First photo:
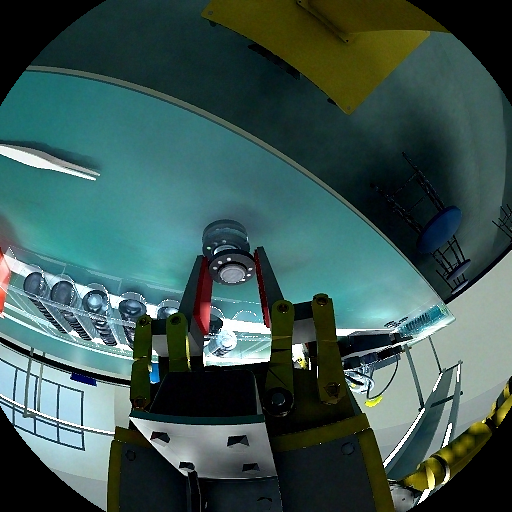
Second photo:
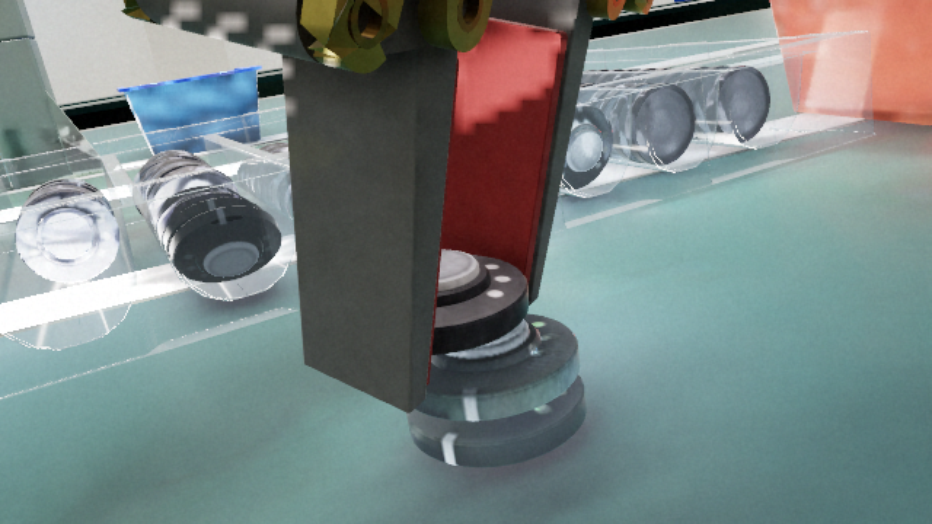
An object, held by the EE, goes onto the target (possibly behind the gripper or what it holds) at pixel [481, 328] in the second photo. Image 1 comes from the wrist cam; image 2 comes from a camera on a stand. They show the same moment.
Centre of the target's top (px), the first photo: (226, 255)
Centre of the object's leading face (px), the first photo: (232, 265)
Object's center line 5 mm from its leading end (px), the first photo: (232, 270)
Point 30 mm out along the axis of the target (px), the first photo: (228, 290)
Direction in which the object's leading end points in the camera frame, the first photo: [-0.13, -0.70, 0.70]
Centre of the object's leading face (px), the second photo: (436, 310)
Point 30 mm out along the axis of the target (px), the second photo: (458, 178)
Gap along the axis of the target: 4.2 mm
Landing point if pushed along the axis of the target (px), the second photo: (439, 330)
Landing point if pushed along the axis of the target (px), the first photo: (231, 261)
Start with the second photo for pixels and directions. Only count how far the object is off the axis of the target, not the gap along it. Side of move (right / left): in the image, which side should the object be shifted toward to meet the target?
Right
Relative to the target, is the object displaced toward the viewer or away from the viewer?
Away from the viewer
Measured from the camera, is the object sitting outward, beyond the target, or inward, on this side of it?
Outward
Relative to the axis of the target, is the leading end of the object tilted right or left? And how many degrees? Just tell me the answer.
4° left
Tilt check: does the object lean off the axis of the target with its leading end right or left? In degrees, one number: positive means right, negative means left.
-4
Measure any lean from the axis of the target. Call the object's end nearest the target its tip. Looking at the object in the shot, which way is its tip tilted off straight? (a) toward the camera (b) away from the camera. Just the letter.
b
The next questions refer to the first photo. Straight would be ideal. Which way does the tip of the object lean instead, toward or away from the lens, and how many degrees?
Away from the lens, 5°
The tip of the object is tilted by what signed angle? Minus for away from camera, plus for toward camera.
-5°
